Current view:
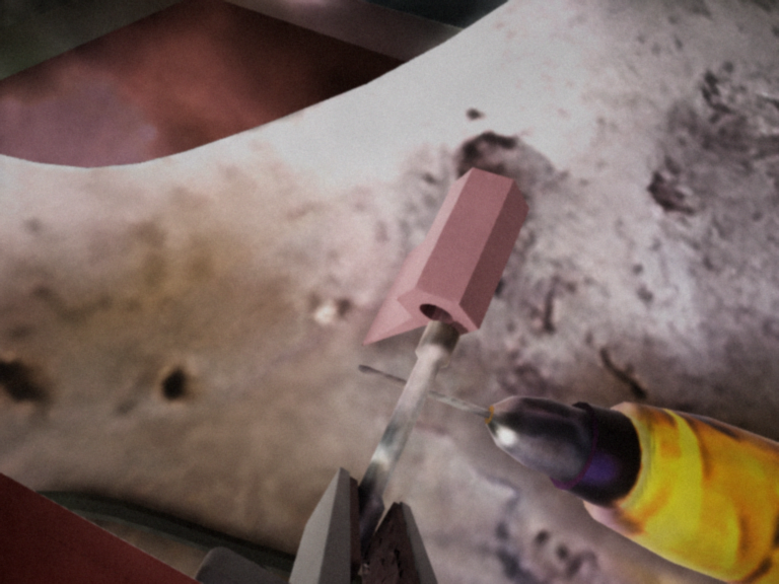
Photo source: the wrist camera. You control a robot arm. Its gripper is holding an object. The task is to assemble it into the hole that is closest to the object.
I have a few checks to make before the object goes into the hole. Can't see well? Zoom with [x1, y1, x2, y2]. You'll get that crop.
[390, 280, 550, 440]
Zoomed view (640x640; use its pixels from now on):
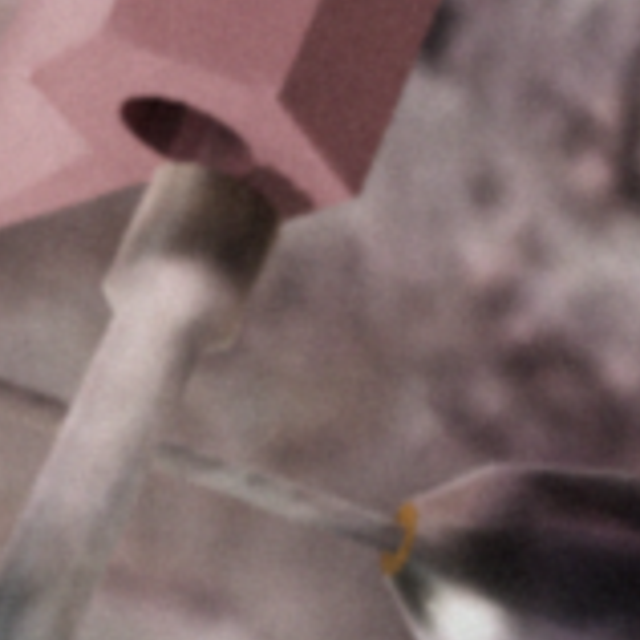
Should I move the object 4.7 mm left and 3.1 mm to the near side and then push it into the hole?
Yes. It's already straight, so go ahead.
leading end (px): [218, 200]
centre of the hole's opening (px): [186, 136]
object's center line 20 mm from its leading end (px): [126, 403]
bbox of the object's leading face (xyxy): [155, 162, 281, 237]
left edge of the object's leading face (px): [155, 171]
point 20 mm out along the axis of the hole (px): [94, 338]
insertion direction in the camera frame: [0.41, -0.82, 0.40]
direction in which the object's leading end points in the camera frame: [0.42, -0.81, 0.41]
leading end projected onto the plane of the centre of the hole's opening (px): [231, 172]
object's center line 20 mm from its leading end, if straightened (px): [127, 404]
